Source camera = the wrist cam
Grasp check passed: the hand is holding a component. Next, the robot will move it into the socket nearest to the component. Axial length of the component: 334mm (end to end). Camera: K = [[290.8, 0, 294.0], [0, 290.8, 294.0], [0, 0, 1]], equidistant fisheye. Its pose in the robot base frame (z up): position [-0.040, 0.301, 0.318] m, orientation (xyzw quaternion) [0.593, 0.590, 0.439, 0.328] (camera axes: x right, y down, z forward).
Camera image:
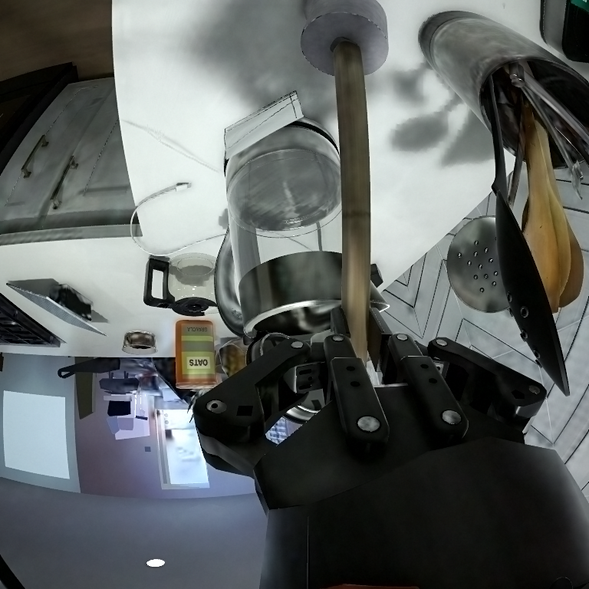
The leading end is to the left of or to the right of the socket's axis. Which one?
right
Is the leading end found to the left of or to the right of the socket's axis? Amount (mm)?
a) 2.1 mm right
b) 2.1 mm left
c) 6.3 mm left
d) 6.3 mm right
a
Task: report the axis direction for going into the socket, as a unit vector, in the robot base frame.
[-0.30, 0.27, -0.91]
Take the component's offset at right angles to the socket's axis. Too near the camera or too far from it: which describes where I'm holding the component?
Too near the camera.
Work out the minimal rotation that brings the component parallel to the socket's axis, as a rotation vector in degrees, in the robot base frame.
[8, -7, -5]
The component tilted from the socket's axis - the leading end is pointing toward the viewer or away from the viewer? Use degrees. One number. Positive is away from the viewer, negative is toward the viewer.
-8
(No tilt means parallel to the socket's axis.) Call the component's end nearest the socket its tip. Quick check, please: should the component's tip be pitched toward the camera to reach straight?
No
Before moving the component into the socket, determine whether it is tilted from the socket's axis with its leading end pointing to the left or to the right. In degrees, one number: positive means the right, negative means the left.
-8
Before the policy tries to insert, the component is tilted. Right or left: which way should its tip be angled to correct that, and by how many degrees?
Right, 8 degrees
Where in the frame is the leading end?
x=346, y=47
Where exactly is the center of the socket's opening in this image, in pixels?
x=344, y=47
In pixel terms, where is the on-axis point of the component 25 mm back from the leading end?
x=348, y=69
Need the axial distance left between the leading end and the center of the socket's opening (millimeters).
3.3
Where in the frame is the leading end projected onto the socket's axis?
x=343, y=49
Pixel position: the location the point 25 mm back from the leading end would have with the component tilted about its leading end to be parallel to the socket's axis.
x=344, y=65
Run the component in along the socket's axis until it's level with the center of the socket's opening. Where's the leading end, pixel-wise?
x=347, y=45
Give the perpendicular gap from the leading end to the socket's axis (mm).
3.2
